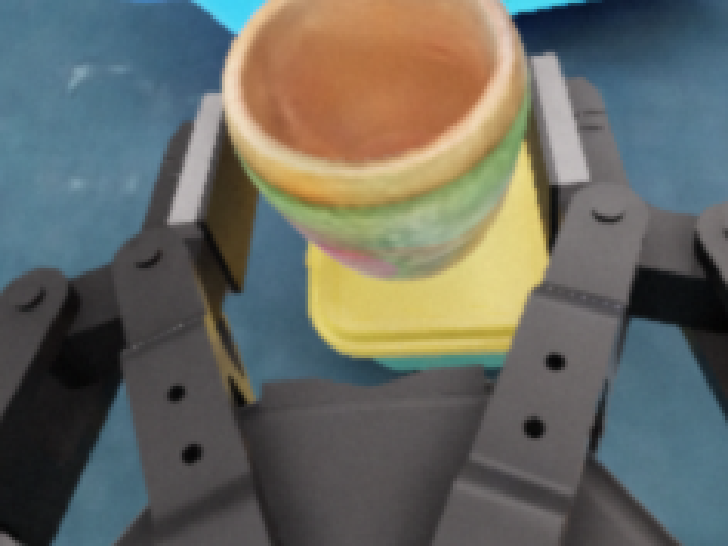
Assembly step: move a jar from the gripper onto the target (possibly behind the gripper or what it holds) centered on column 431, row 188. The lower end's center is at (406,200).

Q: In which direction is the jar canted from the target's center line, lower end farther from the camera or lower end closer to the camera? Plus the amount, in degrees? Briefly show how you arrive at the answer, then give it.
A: Lower end at (406,200)
50 mm back along its center line: (369,61)
If it were straight, that would be at (368,93)
The difference has a component of 31.1 px farther from the camera
At about 4.41 px/mm, that's 31.1 / 4.41 = 7.1 mm
Its upper end leans asin(7.1 / 50) = 8° that way, so its lower end points closer to the camera
Final answer: closer, 8 degrees
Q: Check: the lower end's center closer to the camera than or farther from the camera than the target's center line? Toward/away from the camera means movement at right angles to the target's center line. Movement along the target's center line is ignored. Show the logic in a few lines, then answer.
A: Lower end at (406,200), target at (431,188)
Gap along the axis ≈ 29.8 mm
Pushed straight on, it lands at (421,242)
Its miss has a component of 49.1 px closer to the camera
Scale that way ≈ 3.23 px/mm
Offset = 49.1 / 3.23 = 15.2 mm
Final answer: closer
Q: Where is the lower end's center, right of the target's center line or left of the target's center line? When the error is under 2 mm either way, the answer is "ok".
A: left
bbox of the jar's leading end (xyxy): [317, 128, 498, 284]
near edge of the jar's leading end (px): (430,280)
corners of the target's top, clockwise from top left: (326,76), (534,58), (562,327), (312,337)
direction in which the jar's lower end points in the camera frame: [0.14, 0.58, 0.80]
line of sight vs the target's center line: 25 degrees
